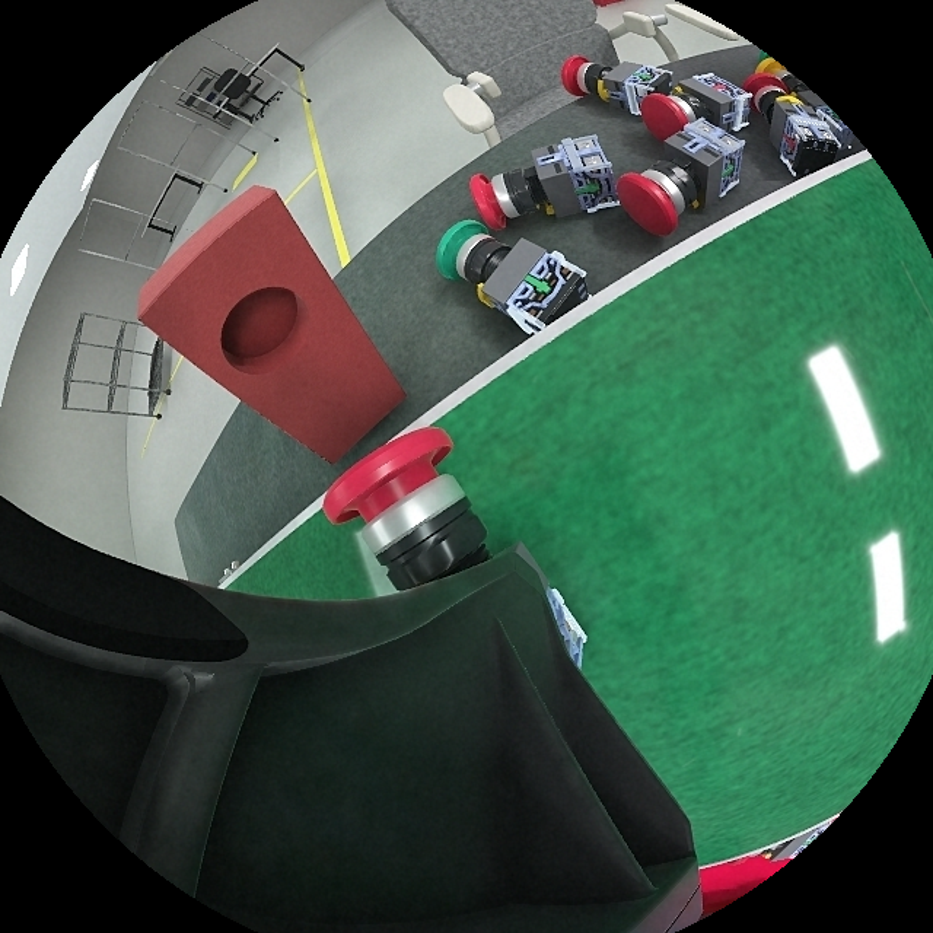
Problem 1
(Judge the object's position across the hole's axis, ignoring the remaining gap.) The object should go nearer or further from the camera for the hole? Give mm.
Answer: Nearer, 1.8 mm.
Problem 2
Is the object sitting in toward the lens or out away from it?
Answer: out
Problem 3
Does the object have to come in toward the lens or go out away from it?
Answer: in
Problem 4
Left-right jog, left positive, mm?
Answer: 3.3 mm
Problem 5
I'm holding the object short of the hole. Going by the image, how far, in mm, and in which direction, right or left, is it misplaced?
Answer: 3.3 mm, right
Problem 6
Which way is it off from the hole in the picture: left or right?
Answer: Right
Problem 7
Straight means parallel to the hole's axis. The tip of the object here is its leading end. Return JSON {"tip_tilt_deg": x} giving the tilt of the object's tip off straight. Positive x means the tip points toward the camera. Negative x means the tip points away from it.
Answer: {"tip_tilt_deg": 19}
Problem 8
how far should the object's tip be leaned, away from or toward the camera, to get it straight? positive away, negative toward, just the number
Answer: +19°
